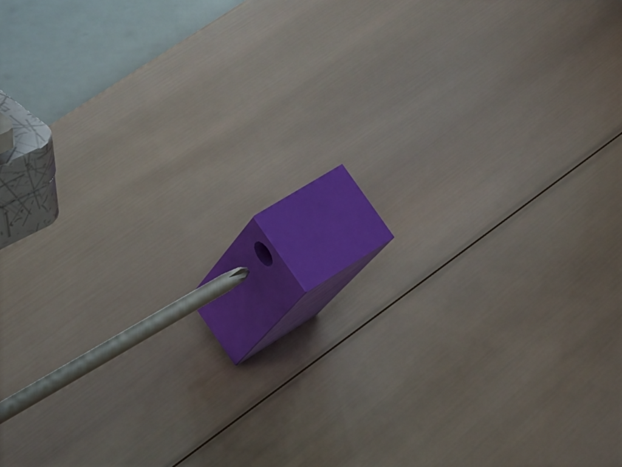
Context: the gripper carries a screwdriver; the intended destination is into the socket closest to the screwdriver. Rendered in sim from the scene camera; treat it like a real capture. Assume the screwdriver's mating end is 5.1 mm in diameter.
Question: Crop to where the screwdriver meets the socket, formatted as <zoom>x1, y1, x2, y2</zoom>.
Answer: <zoom>170, 200, 320, 350</zoom>
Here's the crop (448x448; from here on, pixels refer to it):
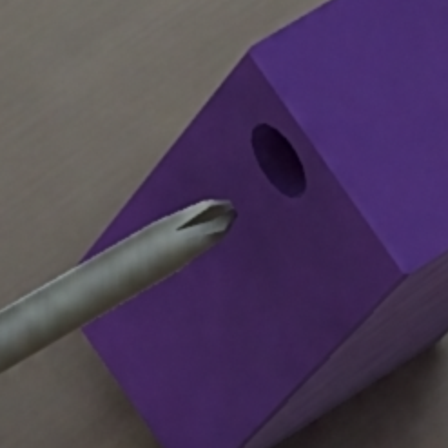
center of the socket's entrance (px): [278, 160]
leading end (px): [232, 208]
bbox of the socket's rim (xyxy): [251, 123, 306, 198]
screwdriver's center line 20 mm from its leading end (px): [68, 302]
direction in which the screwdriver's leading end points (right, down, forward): [0.76, -0.44, 0.48]
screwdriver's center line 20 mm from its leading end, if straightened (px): [70, 306]
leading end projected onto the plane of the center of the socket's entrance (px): [288, 174]
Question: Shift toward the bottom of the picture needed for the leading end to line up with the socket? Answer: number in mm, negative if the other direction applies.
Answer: -1.6
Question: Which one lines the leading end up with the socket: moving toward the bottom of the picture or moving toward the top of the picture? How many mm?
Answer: up, 1.6 mm
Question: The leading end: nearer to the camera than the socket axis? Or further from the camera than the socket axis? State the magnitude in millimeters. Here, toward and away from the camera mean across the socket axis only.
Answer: nearer, 0.4 mm
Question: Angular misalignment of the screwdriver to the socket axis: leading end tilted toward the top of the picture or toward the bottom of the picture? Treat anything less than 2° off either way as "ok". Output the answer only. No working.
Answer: ok
